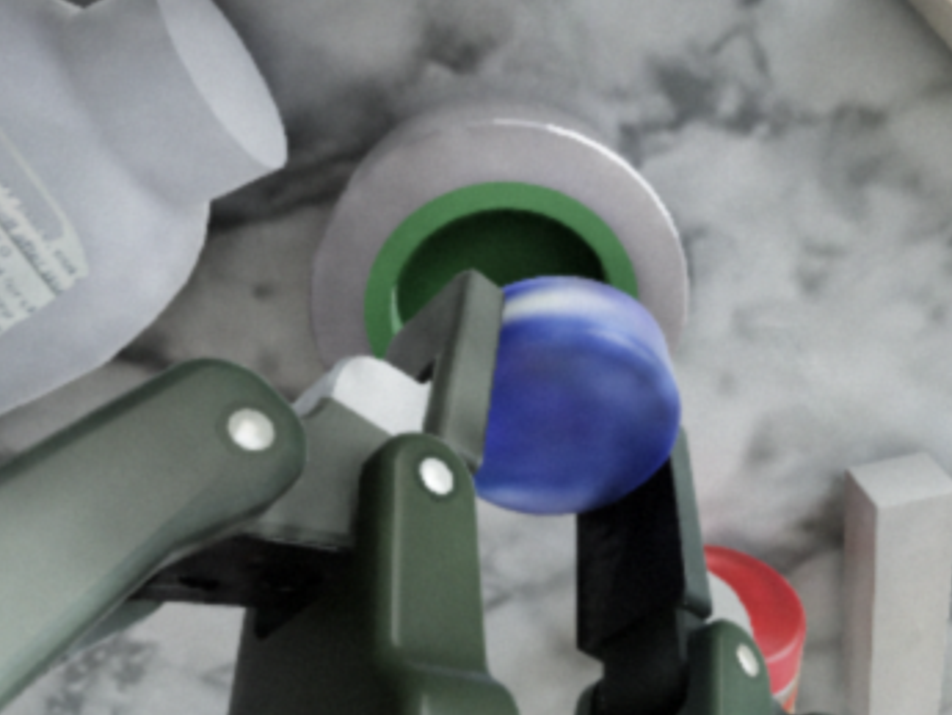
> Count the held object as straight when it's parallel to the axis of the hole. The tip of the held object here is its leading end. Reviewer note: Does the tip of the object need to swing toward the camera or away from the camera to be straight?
The tip needs to swing 8.3° away from the camera.
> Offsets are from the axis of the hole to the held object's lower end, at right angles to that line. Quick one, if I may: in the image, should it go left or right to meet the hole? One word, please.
left
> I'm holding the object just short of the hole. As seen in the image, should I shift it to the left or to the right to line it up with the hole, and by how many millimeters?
To the left, 6.8 mm
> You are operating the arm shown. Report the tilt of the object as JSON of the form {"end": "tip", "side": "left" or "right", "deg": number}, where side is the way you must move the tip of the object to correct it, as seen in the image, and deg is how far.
{"end": "tip", "side": "left", "deg": 5.0}
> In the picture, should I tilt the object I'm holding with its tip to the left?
Yes
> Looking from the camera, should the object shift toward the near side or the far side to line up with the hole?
Near side
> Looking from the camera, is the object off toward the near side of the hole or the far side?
Far side
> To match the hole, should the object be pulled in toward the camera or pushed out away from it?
Pulled in
